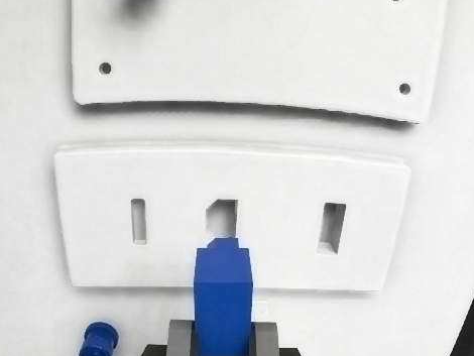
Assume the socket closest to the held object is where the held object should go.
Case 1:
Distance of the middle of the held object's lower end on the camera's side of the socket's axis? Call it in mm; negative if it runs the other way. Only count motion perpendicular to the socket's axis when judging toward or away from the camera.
1.6
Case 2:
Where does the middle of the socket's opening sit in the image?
(220, 225)
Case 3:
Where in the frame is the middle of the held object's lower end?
(222, 265)
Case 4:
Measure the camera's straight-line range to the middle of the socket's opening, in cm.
14.4 cm
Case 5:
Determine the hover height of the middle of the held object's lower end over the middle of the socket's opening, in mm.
30.1 mm
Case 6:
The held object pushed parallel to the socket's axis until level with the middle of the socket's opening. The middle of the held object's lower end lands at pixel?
(220, 221)
